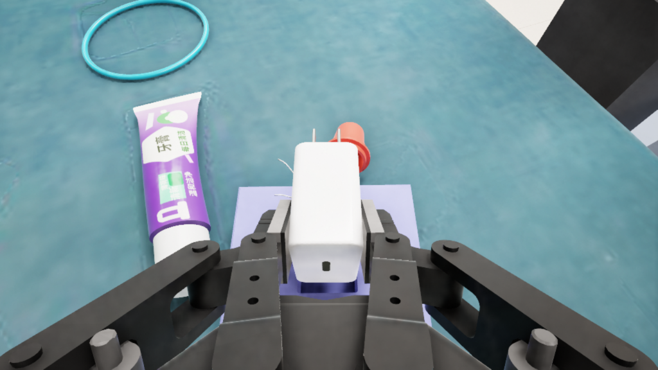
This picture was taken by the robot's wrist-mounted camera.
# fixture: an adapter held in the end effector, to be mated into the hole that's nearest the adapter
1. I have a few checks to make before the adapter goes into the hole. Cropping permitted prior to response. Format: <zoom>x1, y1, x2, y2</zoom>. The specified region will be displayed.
<zoom>250, 160, 420, 330</zoom>
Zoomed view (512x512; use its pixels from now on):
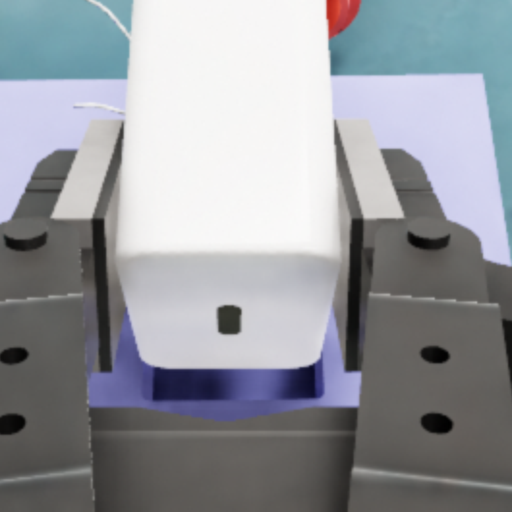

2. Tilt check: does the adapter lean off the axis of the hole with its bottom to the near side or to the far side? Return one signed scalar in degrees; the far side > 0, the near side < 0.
-4

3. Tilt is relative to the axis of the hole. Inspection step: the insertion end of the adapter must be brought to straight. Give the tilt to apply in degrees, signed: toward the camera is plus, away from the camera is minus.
-4°

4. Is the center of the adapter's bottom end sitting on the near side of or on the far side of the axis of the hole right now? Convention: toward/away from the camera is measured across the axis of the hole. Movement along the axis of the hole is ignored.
far side
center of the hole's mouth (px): (231, 253)
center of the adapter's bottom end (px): (230, 230)
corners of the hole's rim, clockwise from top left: (151, 126), (310, 123), (324, 399), (141, 401)
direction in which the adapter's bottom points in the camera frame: [0.00, 0.55, 0.84]
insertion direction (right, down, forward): [0.01, 0.49, 0.87]
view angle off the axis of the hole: 19 degrees
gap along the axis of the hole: 0.004 m
